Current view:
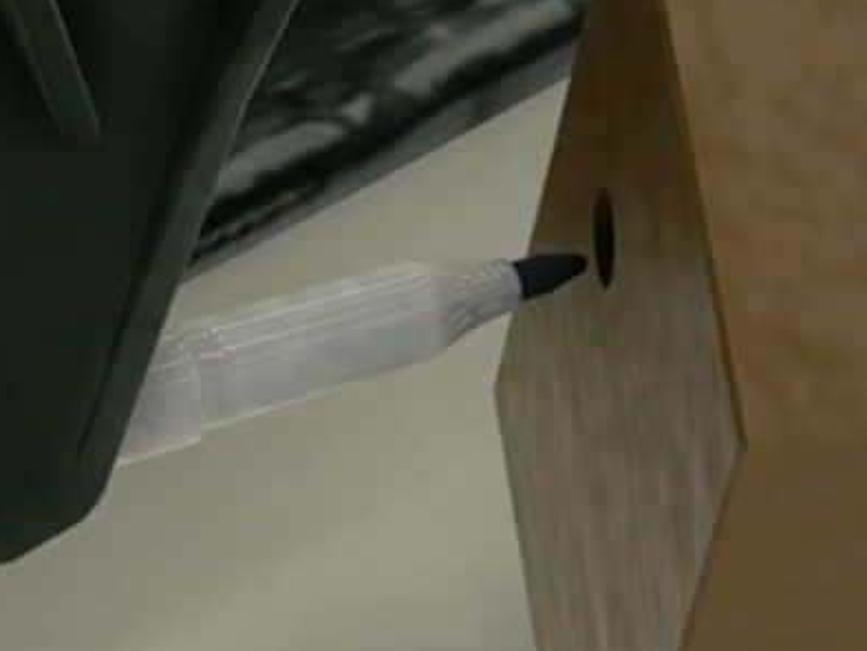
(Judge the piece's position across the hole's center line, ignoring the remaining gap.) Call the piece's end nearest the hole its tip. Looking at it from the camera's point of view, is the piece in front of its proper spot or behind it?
front

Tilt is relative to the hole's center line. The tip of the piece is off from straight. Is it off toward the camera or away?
away

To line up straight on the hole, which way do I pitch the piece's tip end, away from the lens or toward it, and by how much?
Toward the lens, 11°

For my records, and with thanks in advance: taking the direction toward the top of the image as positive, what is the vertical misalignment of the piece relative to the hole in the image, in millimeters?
-1.8 mm

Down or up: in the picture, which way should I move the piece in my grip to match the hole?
up

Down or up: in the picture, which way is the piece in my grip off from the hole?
down

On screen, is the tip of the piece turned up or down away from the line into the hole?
up

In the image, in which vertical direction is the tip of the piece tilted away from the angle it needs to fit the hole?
Up
